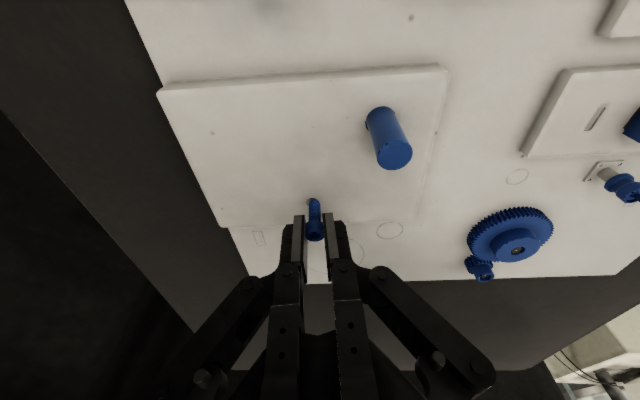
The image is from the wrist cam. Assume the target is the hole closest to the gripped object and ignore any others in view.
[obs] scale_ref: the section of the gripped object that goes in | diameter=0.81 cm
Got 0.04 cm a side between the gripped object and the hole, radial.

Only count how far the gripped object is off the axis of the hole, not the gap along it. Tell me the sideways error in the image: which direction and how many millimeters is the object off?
Right, 2 mm

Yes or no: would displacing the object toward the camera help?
No

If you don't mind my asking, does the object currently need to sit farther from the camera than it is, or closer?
farther

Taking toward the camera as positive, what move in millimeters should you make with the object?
-2 mm
